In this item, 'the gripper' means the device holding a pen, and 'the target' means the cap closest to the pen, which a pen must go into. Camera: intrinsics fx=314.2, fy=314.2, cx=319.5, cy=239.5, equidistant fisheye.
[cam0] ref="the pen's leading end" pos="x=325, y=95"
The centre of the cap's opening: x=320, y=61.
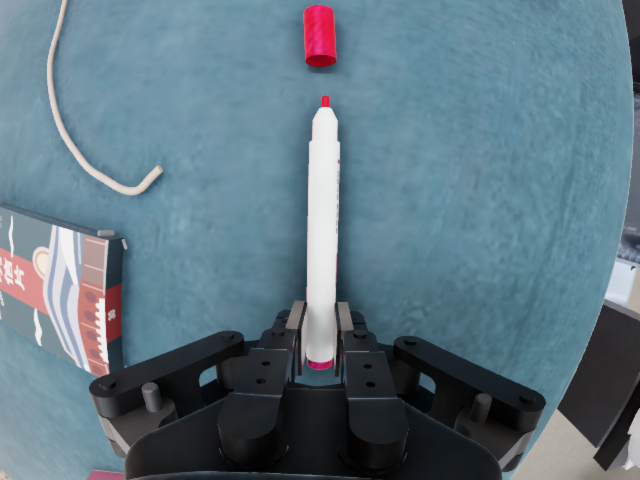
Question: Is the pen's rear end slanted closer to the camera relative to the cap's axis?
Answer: yes

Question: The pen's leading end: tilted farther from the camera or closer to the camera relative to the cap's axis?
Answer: farther

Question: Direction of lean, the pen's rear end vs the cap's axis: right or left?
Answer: left

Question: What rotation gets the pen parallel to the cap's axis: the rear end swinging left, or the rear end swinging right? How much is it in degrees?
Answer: 3.4° right

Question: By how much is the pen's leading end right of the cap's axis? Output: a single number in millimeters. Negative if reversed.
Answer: 1.6

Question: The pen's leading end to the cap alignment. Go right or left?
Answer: left

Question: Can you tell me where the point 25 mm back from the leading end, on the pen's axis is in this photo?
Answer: x=324, y=144

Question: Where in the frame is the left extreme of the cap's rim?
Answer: x=307, y=62

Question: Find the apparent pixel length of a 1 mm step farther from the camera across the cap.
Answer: 0.8

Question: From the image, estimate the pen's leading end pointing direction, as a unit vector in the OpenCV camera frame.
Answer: [0.02, -0.99, -0.11]

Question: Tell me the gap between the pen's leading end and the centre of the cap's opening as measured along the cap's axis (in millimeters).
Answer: 19.2

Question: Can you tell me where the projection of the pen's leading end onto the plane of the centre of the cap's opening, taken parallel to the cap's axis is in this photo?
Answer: x=324, y=61

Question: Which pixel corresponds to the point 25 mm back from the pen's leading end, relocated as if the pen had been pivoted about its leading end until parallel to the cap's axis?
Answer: x=327, y=144

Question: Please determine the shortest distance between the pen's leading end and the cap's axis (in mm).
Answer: 1.6
